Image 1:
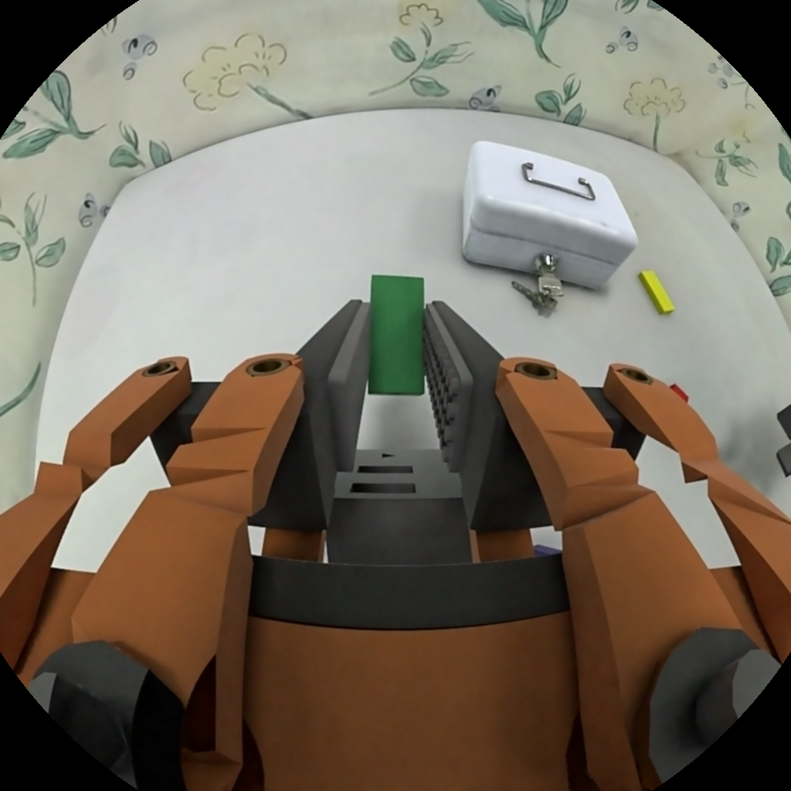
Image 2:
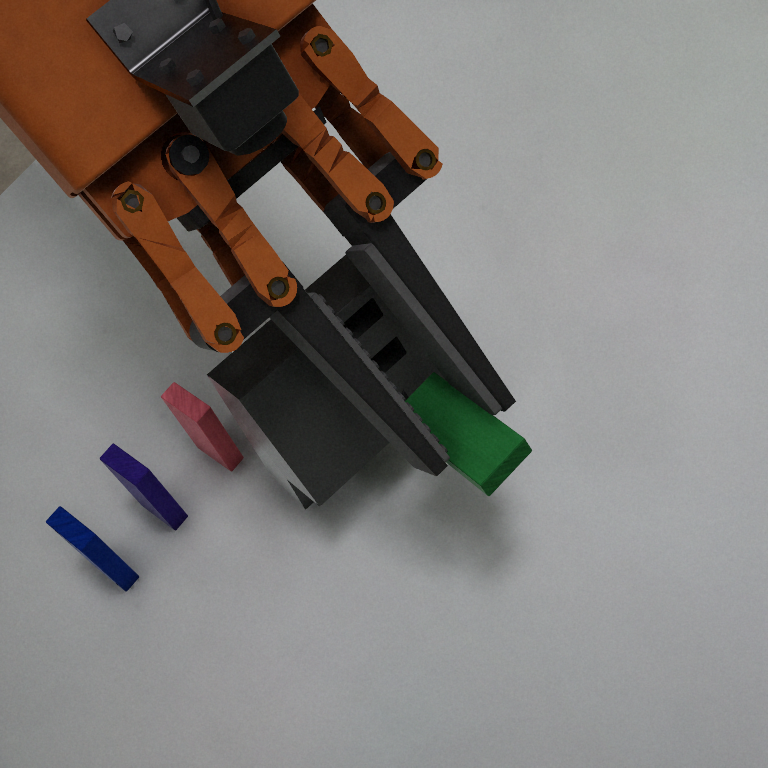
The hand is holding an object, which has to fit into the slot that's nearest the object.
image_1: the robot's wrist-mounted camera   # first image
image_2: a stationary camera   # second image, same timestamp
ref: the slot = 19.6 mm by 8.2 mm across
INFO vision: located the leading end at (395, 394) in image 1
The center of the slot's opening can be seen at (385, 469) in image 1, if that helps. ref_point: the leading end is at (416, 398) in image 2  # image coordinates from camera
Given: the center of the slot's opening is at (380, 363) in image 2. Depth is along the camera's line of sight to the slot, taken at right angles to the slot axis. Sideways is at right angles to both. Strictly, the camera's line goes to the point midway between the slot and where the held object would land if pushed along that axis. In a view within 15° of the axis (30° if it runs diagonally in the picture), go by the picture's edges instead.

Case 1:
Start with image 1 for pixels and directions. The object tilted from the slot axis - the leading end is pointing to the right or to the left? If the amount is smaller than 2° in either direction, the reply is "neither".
neither
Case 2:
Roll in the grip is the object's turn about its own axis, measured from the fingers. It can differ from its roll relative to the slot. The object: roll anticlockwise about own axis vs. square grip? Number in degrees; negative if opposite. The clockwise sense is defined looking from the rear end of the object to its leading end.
5
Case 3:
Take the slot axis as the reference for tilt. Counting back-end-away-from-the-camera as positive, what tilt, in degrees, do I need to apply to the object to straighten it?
-11 degrees
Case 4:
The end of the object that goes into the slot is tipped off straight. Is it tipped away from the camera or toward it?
toward
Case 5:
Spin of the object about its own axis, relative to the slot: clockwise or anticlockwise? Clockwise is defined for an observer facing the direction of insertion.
anticlockwise
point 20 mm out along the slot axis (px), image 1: (384, 413)
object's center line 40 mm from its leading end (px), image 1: (396, 285)
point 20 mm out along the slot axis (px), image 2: (414, 383)
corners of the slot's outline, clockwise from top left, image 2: (353, 374), (396, 335), (407, 353), (364, 391)
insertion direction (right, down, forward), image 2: [-0.53, -0.33, 0.78]
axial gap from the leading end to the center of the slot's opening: 26.6 mm
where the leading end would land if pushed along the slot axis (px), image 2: (372, 371)
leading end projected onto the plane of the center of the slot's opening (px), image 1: (395, 469)
